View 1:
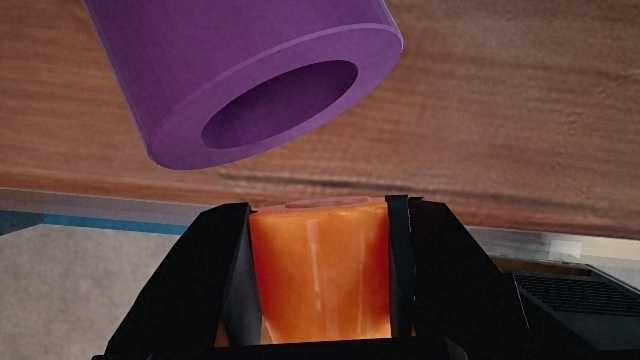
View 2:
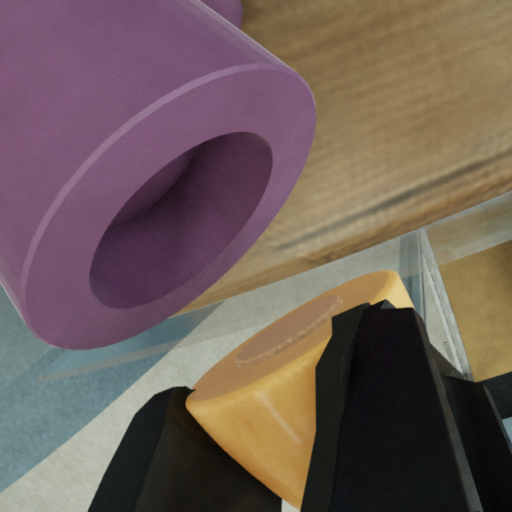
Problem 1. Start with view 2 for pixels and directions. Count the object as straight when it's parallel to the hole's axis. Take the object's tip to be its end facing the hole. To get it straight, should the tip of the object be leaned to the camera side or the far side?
Lean it 20° to the far side.
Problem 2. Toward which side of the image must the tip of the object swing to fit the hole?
Left
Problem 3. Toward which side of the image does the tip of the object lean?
Right
